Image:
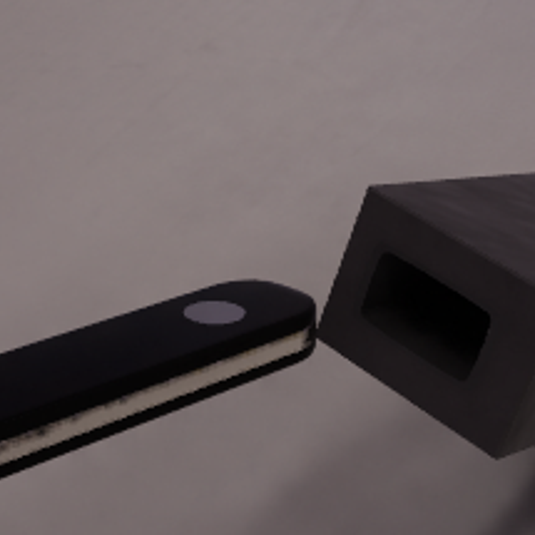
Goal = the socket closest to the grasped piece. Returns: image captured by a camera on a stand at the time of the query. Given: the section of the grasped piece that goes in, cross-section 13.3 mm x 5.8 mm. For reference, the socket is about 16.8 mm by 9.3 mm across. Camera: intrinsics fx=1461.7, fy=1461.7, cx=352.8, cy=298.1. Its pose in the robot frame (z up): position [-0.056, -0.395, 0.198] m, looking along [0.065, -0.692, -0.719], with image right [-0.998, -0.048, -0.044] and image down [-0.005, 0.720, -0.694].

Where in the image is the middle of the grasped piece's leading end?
x=297, y=308
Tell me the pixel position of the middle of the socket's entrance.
x=423, y=315
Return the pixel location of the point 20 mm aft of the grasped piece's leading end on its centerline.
x=158, y=358
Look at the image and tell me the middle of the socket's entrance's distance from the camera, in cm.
16.9 cm
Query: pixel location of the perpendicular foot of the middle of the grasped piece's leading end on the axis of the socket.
x=339, y=333
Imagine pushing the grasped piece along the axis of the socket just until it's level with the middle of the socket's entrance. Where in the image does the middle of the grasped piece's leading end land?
x=384, y=293
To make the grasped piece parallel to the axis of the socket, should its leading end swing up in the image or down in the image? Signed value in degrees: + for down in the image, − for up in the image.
7
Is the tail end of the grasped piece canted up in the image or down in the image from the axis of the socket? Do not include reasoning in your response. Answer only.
Down
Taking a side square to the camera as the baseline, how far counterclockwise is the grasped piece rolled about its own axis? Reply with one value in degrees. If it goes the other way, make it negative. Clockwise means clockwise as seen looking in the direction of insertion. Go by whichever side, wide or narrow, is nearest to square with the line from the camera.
-30
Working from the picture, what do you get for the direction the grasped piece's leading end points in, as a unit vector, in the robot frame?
[-0.62, -0.69, -0.37]
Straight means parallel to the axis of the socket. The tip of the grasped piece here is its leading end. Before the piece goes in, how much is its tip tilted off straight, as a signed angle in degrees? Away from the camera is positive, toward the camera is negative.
-7°
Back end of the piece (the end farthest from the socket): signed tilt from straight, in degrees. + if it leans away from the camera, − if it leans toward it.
7°
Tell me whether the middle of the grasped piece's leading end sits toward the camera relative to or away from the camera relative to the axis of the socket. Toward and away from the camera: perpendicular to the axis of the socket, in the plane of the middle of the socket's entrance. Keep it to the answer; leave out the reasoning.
Away
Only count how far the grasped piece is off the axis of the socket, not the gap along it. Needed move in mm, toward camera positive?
5.0 mm
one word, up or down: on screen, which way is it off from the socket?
up
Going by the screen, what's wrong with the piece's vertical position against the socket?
It's high
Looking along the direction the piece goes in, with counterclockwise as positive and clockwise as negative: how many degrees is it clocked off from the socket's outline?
13°
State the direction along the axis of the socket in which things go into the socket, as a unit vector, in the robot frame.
[-0.55, -0.66, -0.52]
